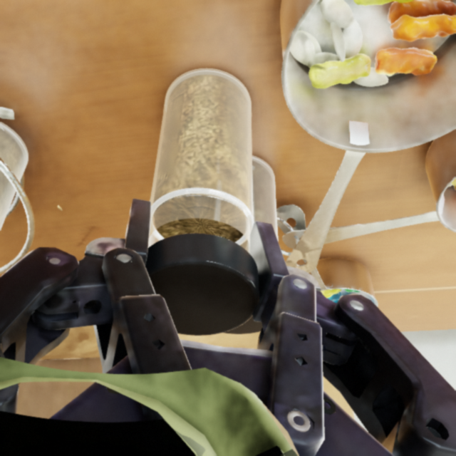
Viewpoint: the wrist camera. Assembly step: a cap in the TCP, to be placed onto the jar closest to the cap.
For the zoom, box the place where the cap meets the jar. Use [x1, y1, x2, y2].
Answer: [80, 150, 280, 350]
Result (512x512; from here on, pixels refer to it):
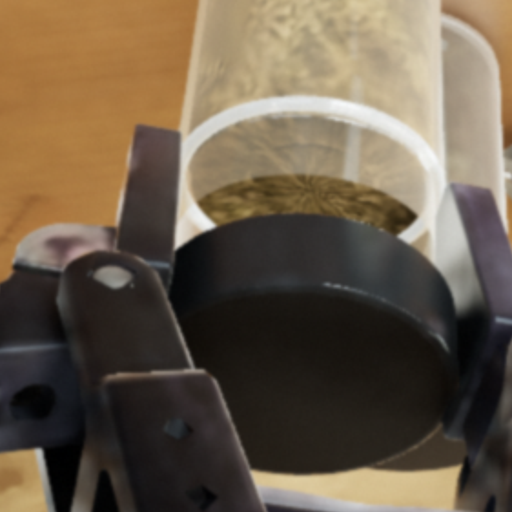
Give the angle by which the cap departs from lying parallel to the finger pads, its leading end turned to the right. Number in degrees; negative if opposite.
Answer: 1.1
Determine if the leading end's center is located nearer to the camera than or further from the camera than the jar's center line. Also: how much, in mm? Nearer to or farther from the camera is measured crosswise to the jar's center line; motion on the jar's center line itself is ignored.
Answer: 2.0 mm nearer
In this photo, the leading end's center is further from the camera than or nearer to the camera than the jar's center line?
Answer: nearer
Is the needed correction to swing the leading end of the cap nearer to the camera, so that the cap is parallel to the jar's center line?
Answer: yes
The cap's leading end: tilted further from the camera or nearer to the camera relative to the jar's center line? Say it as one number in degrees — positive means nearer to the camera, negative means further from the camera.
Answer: -8.3
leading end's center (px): (301, 318)
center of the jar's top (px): (308, 197)
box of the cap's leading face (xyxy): [145, 211, 455, 408]
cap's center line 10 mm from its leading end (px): (298, 375)
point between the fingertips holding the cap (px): (304, 203)
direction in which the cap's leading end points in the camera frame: [0.00, -0.71, 0.70]
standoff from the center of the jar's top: 23.3 mm
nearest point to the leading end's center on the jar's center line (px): (300, 326)
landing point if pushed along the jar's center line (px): (309, 189)
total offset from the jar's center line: 2.0 mm
